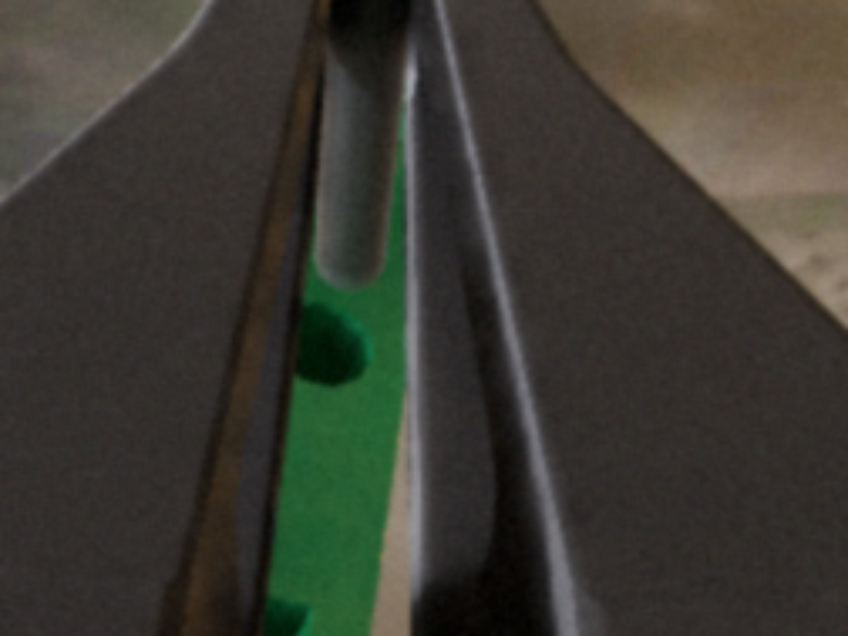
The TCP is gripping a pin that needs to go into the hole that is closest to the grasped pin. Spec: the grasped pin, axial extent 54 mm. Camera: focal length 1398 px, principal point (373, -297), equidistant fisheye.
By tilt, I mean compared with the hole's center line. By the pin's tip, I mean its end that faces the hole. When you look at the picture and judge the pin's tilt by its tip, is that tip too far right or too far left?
The tip is too far right.
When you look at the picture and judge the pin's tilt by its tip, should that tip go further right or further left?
The tip should go further left.
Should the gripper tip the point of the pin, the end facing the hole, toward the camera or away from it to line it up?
Toward the camera
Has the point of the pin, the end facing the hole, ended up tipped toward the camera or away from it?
Away from it
